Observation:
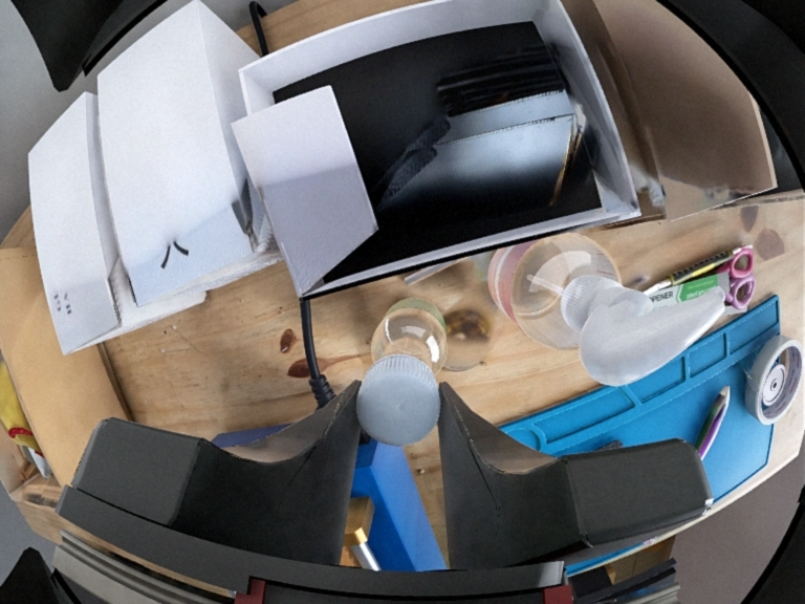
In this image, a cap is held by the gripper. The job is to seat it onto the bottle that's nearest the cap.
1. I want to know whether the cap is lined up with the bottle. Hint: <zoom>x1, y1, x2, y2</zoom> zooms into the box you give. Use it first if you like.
<zoom>340, 300, 480, 440</zoom>
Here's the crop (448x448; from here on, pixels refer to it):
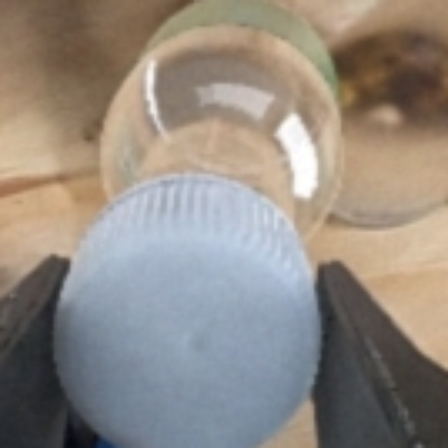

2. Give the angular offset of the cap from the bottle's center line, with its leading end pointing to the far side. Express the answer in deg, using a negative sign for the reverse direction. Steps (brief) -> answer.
If it were straight, the cap would be seen about 24° from end-on
It's seen about 19° from end-on
Its back end leans 24 - 19 = 5° to the near side, so its leading end points to the far side
So: +5

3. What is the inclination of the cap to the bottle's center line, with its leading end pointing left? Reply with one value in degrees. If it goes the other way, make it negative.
+2
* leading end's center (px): (191, 287)
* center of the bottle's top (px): (201, 238)
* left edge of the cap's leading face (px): (74, 263)
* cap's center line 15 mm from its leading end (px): (187, 327)
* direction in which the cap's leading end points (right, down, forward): [0.02, -0.09, 1.00]
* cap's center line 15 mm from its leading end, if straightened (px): (180, 337)
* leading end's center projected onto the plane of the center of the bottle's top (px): (202, 239)
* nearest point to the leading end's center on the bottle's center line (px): (190, 287)
